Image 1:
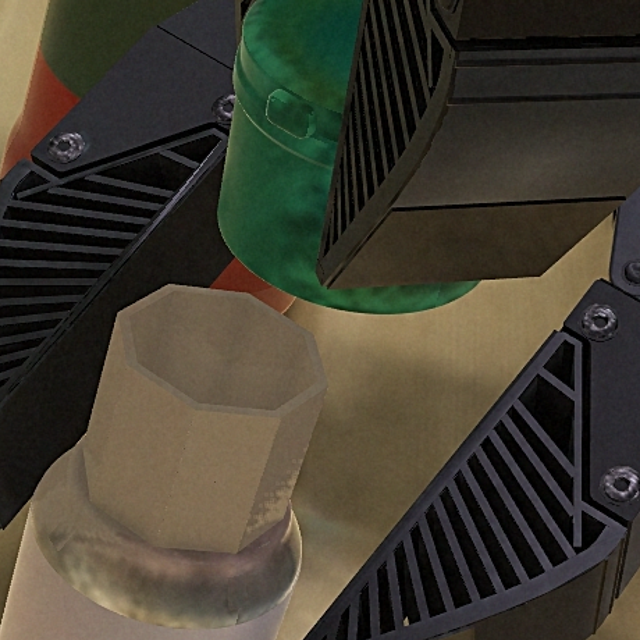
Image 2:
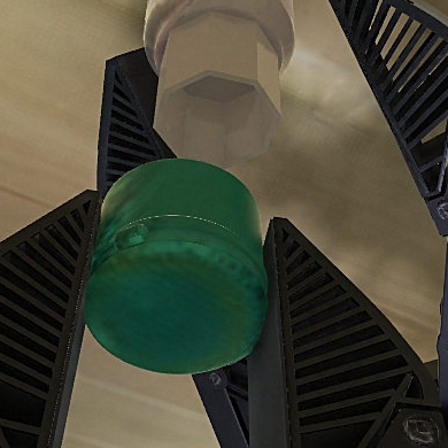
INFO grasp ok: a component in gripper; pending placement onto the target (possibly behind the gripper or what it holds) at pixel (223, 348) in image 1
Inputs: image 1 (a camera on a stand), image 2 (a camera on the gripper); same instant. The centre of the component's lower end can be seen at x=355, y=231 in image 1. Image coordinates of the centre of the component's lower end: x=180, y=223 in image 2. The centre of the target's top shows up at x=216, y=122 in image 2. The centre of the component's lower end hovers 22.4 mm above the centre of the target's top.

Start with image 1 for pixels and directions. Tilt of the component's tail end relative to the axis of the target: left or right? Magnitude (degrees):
6° left
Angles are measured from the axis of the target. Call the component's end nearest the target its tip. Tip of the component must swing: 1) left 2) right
1
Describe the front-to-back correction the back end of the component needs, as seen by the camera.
Leaning away from the camera
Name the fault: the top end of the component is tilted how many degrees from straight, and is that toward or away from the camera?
3 degrees toward the camera
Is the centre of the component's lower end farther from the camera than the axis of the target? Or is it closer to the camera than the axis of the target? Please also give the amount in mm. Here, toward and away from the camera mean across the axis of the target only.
1 mm closer
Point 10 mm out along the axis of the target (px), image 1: x=242, y=284
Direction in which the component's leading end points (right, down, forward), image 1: [-0.14, 0.77, 0.62]
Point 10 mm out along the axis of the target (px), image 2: x=215, y=152
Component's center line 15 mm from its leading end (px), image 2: x=177, y=273
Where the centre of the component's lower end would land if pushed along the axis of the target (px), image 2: x=185, y=151
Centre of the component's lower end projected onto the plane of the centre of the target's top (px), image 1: x=306, y=378
